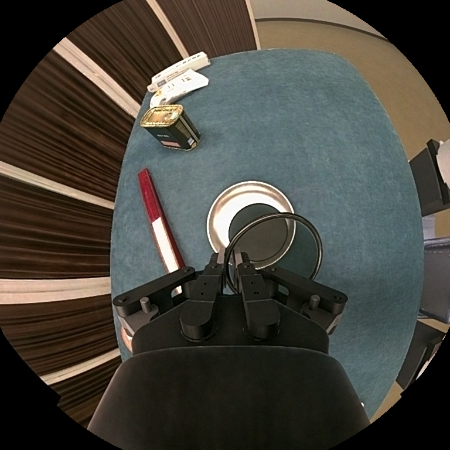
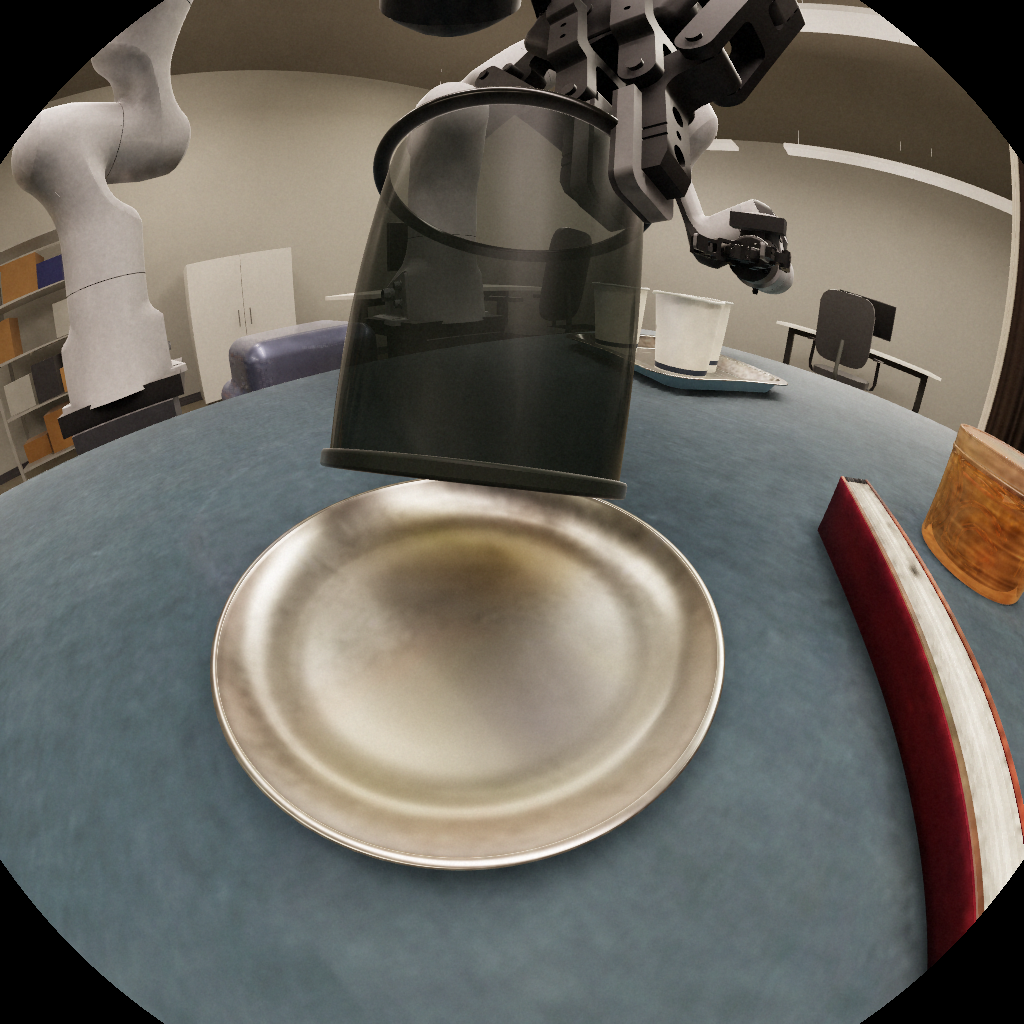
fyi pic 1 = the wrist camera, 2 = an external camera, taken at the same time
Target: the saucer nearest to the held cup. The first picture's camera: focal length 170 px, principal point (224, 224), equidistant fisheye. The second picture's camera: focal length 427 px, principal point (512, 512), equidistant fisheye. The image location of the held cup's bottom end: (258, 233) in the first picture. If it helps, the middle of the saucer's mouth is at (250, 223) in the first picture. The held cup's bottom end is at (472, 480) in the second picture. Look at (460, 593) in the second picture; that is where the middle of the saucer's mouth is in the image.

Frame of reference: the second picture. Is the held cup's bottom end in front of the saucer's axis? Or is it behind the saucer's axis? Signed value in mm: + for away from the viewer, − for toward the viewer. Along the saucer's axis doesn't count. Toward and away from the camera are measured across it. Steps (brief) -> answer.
Bottom at (472, 480), saucer at (460, 593)
Gap along the axis ≈ 22.3 mm
Pushed straight in, it lands at (474, 545)
Its miss has a component of 47.2 px away from the viewer
Scale that way ≈ 2.19 px/mm
Offset = 47.2 / 2.19 = 21.6 mm
So: 21.6
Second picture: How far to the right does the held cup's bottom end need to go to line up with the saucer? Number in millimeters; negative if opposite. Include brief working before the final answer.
Bottom at (472, 480), saucer at (460, 593)
Gap along the axis ≈ 22.3 mm
Pushed straight in, it lands at (474, 545)
Its miss has a component of 15.7 px to the right
Scale that way ≈ 3.48 px/mm
Offset = 15.7 / 3.48 = 4.5 mm
So: -4.5
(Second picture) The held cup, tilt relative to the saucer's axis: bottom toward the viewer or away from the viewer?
toward
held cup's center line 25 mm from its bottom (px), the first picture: (262, 239)
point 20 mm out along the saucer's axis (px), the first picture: (248, 221)
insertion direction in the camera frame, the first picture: [0.26, 0.15, 0.95]
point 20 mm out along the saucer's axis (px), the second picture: (457, 531)
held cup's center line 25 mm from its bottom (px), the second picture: (483, 393)
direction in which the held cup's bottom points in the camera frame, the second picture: [-0.12, 0.99, 0.08]
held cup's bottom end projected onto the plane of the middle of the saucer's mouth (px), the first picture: (259, 234)
